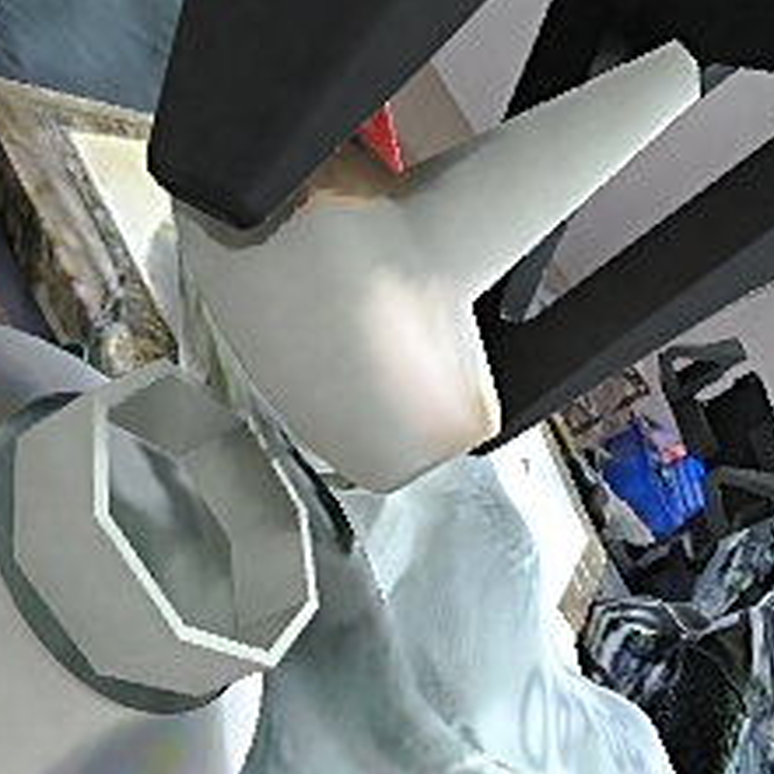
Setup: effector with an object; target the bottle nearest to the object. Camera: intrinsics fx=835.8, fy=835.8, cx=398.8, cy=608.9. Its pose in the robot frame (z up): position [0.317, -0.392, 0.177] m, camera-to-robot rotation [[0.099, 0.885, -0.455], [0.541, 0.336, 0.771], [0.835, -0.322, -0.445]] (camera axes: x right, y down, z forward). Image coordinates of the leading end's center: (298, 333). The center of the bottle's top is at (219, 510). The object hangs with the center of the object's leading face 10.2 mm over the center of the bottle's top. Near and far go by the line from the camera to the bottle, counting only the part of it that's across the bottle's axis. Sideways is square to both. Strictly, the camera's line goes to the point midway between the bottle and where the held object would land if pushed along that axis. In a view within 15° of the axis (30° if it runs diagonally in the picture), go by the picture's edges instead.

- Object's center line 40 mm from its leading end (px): (678, 74)
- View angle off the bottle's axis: 55 degrees
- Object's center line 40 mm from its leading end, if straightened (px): (692, 96)
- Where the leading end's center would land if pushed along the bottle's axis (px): (222, 378)
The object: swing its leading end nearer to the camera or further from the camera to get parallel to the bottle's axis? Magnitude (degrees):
Further, 6 degrees
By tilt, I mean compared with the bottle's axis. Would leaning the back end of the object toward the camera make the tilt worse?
No
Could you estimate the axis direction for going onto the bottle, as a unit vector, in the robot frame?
[0.00, 0.00, -1.00]
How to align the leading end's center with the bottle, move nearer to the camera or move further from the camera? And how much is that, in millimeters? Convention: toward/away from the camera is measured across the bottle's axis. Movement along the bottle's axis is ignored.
Nearer, 13 mm
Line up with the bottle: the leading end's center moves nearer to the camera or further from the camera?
Nearer
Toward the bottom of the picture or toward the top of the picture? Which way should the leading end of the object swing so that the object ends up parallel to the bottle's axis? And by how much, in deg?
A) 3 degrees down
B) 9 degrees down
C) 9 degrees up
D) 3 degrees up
D
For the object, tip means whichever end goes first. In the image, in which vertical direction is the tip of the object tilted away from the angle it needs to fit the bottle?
Down
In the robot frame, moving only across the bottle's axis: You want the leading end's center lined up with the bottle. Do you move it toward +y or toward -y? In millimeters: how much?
-y, 1 mm
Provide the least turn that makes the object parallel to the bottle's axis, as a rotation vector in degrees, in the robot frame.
[2, 7, 0]
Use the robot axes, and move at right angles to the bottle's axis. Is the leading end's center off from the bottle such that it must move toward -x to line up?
No
